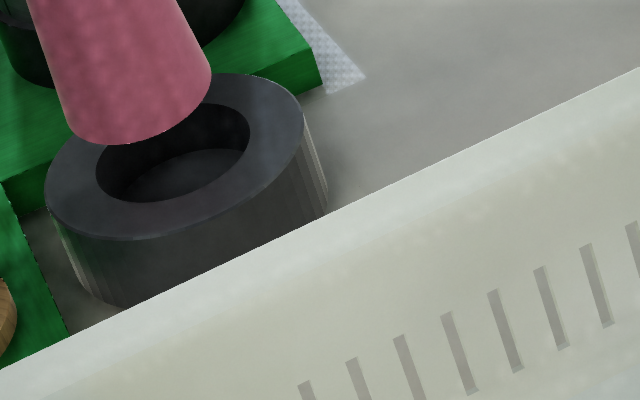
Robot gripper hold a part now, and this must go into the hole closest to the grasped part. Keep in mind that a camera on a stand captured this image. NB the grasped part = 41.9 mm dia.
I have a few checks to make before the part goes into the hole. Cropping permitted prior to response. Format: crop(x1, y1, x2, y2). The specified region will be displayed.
crop(20, 0, 390, 370)
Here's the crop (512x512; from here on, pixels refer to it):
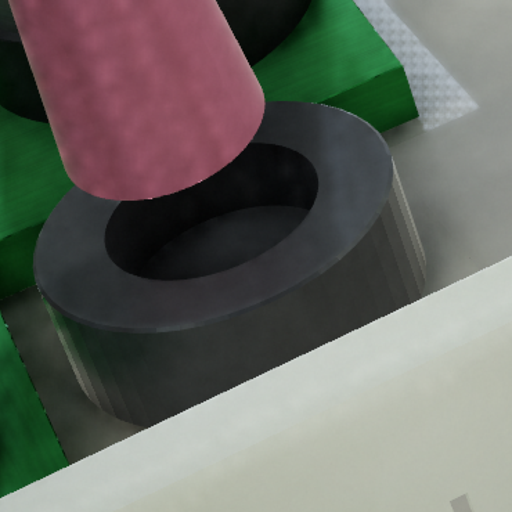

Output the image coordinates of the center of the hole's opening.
(211, 209)

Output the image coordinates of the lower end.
(163, 129)

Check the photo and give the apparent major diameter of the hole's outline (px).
224 px

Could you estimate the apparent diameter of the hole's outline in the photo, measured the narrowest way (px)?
120 px

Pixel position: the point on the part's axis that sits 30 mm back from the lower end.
(113, 12)

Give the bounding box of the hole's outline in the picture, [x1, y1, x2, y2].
[104, 143, 318, 280]

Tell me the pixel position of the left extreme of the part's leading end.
(65, 169)

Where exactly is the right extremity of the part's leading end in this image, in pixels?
(262, 89)

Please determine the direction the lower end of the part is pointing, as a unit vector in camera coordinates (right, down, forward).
[0.27, 0.72, 0.64]

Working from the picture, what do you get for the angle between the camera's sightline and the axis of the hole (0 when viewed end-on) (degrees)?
58 degrees

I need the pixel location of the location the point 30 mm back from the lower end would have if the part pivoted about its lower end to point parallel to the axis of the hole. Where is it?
(115, 4)

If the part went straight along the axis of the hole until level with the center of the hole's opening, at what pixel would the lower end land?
(194, 209)

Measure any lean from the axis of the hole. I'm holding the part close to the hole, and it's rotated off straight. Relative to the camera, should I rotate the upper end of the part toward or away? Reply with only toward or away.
away

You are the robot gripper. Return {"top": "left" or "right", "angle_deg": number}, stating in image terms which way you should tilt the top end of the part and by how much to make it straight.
{"top": "right", "angle_deg": 2}

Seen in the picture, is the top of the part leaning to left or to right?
left

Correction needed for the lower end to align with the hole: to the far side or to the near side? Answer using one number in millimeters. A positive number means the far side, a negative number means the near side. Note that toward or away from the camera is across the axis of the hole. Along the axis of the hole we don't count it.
-2.5
